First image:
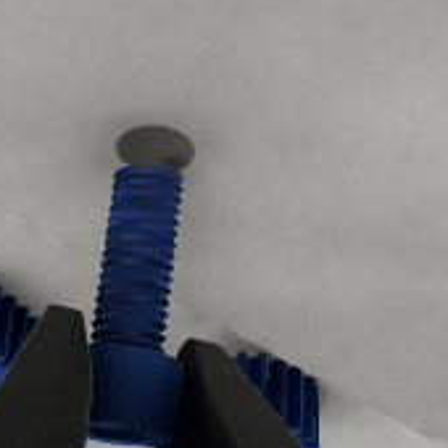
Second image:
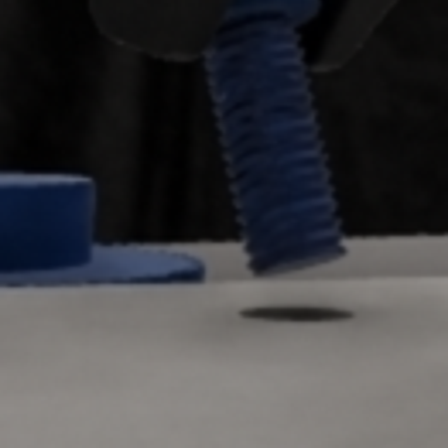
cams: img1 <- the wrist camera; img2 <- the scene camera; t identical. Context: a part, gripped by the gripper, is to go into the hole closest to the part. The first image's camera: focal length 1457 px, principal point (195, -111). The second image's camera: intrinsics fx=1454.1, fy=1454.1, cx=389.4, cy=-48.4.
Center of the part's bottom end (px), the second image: (299, 265)
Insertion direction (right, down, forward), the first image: [0.06, -0.67, 0.74]
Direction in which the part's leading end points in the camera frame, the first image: [0.11, -0.86, 0.50]
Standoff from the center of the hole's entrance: 4 mm
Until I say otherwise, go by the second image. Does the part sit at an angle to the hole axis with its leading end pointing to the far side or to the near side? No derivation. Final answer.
Near side
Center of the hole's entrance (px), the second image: (296, 313)
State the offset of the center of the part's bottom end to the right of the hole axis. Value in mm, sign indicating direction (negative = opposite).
0
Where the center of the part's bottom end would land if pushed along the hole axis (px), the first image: (151, 151)
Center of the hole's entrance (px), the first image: (155, 151)
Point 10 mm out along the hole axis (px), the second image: (300, 184)
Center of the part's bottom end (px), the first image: (149, 177)
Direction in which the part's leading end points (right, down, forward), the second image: [0.23, 0.93, -0.29]
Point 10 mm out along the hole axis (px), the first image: (148, 223)
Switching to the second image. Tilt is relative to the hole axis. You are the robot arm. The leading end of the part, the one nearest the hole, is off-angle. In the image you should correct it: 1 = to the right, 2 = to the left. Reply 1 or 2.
2
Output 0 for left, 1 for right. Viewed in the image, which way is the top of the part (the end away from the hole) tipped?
0
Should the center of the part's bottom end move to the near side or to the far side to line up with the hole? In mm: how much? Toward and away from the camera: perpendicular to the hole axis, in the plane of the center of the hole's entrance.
0 mm
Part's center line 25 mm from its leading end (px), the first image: (118, 403)
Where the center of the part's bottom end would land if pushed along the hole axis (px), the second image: (297, 312)
